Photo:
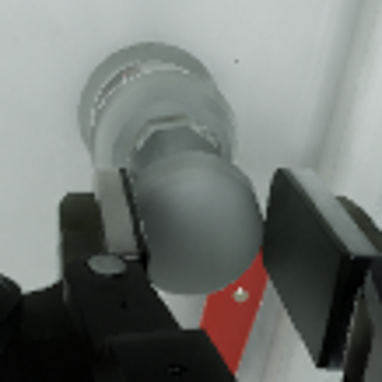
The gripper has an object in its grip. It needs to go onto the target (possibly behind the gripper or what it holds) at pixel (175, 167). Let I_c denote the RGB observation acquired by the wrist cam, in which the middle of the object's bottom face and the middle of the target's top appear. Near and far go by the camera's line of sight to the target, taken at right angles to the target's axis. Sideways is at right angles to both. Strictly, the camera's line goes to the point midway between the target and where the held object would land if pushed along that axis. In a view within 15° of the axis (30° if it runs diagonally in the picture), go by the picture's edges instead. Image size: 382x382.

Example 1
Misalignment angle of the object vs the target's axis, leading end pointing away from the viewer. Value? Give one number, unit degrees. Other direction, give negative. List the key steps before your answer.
If it were straight, the object would be seen about 20° from end-on
It's seen about 26° from end-on
Its tail end leans 26 - 20 = 6° away from the viewer, so its leading end points toward the viewer
=> -6
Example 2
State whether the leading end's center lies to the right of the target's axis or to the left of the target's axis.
left
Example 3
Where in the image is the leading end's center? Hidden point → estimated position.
(187, 220)
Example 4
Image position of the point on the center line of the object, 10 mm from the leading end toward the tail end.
(196, 239)
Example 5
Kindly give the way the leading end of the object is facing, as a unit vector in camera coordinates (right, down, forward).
[-0.02, -0.39, 0.92]
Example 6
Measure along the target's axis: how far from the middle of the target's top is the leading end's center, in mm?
Hard to tell from this far: roughly 14 to 36 mm. A closer look would settle it.
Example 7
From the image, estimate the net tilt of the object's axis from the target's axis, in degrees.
6°
